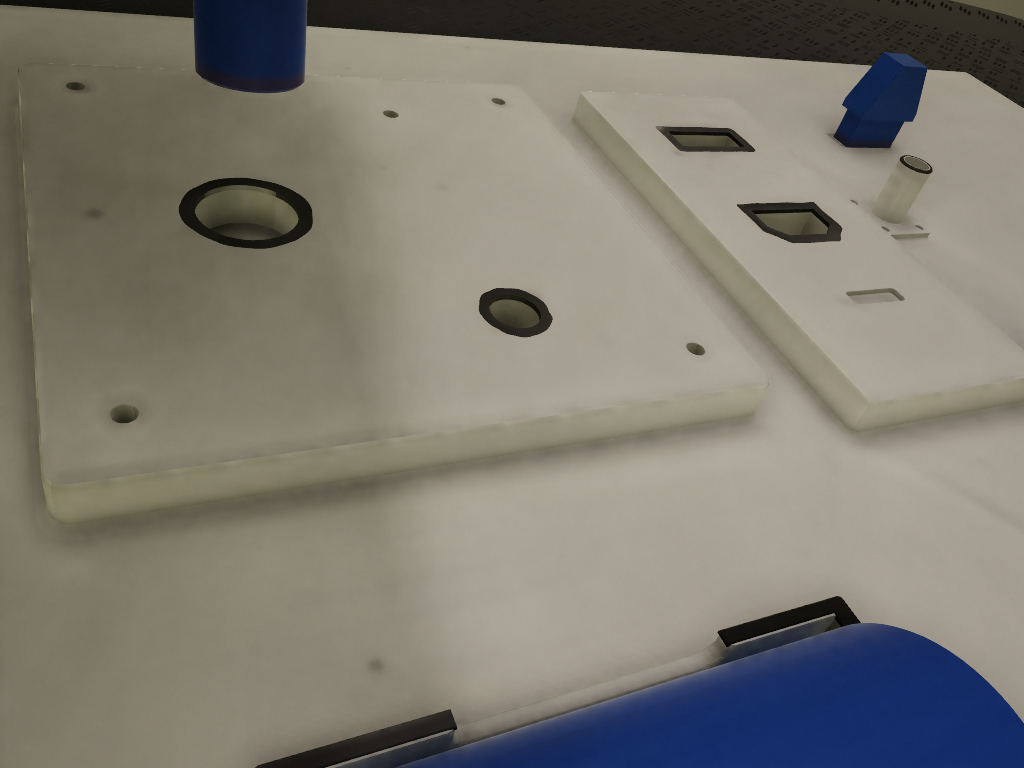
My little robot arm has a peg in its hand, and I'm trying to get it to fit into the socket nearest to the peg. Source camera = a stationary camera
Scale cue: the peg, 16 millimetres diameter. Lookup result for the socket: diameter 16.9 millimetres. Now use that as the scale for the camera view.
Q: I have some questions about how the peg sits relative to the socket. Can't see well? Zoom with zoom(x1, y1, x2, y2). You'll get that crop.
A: zoom(130, 0, 490, 360)
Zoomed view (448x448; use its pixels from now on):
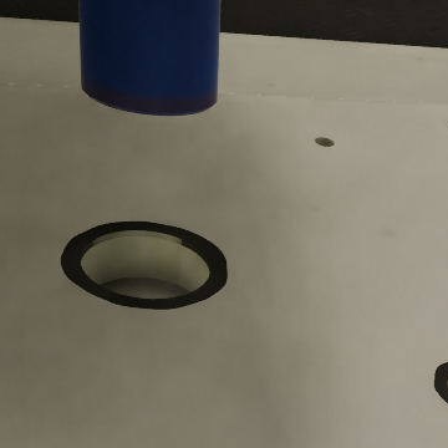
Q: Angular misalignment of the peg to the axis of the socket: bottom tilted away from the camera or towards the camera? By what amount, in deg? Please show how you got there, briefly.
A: If it were straight, the peg would be seen about 66° from end-on
It's seen about 73° from end-on
Its upper end leans 73 - 66 = 7° away from the camera, so its bottom points towards the camera
Final answer: towards, 7°
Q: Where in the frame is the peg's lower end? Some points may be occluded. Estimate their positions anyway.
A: [150, 95]
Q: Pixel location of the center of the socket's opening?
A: [146, 263]
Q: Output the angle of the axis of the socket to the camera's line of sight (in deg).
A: 58°
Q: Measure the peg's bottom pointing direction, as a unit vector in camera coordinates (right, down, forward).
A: [-0.17, 0.81, 0.56]
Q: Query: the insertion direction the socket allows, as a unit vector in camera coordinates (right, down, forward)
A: [-0.22, 0.73, 0.65]
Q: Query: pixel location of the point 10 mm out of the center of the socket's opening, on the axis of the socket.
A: [148, 198]
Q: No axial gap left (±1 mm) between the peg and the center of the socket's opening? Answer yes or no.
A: no
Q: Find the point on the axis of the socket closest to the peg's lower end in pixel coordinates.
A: [151, 95]
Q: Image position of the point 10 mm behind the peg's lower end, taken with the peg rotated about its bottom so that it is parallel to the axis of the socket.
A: [152, 14]
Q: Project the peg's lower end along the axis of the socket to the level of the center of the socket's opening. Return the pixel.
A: [145, 263]
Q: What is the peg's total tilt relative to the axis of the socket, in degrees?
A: 8°
